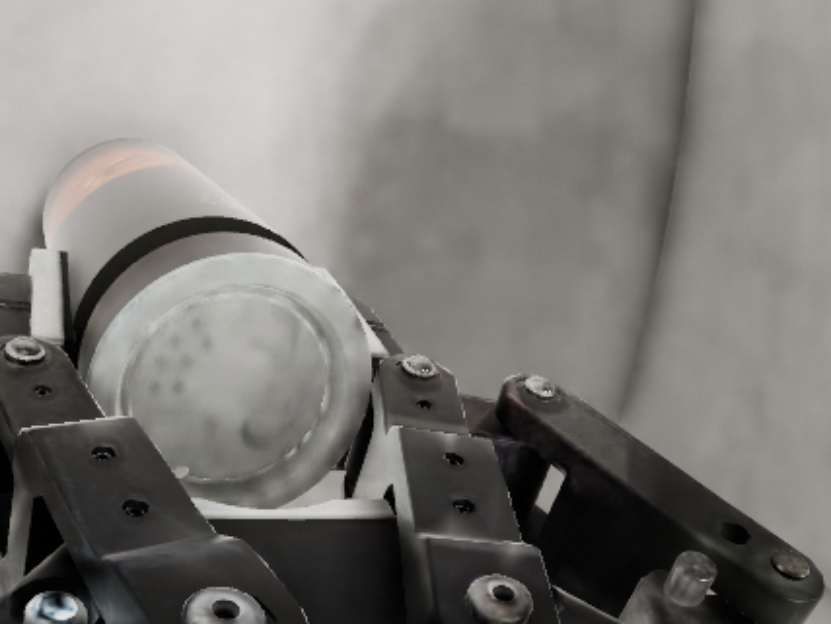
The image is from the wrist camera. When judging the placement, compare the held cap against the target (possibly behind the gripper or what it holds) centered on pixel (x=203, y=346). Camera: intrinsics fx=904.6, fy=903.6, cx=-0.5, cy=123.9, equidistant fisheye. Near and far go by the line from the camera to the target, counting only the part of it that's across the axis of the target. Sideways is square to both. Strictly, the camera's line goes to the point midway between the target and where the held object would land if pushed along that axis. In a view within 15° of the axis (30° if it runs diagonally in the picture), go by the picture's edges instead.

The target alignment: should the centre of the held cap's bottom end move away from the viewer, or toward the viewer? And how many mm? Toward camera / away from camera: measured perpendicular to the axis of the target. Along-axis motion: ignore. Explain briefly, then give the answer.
Leading end at (214, 363), target at (203, 346)
Gap along the axis ≈ 2.9 mm
Pushed straight on, it lands at (210, 356)
Its miss has a component of 12.3 px away from the viewer
Scale that way ≈ 5.92 px/mm
Offset = 12.3 / 5.92 = 2.1 mm
Answer: Toward, 2.1 mm

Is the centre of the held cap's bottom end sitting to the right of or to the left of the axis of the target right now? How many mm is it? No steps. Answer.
Right, 0.1 mm

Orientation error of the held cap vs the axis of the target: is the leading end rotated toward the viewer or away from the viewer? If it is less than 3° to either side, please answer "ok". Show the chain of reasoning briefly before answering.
Leading end at (214, 363)
10 mm back along its center line: (229, 390)
If it were straight, that would be at (229, 391)
The difference has a component of 0.7 px toward the viewer
At about 6.27 px/mm, that's 0.7 / 6.27 = 0.1 mm
Its rear end leans asin(0.1 / 10) = 1° that way, so its leading end points away from the viewer
Answer: ok

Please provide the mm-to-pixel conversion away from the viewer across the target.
6.0

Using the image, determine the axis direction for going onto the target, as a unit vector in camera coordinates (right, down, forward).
[0.00, -0.13, 0.99]

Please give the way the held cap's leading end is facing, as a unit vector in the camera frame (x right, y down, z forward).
[0.02, -0.12, 0.99]

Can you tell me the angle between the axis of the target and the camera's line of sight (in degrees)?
25°

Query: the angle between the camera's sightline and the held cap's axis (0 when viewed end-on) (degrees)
26°
